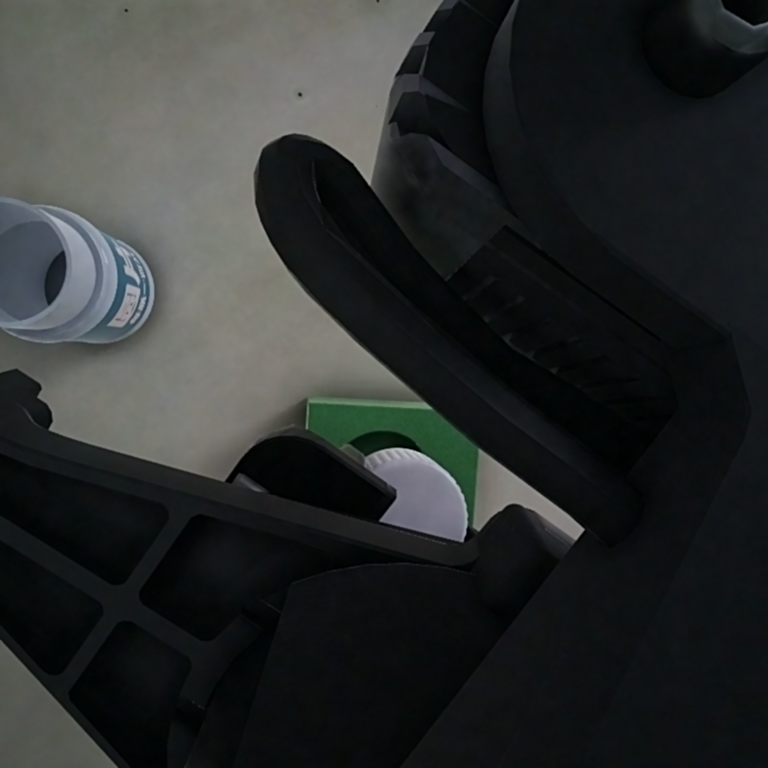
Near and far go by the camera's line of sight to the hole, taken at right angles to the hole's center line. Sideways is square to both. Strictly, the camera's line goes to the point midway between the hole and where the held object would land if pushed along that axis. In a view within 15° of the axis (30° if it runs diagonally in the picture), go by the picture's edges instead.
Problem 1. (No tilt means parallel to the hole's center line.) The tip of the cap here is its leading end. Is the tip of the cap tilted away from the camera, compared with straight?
Yes
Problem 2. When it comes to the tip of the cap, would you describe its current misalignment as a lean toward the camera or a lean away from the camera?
Away
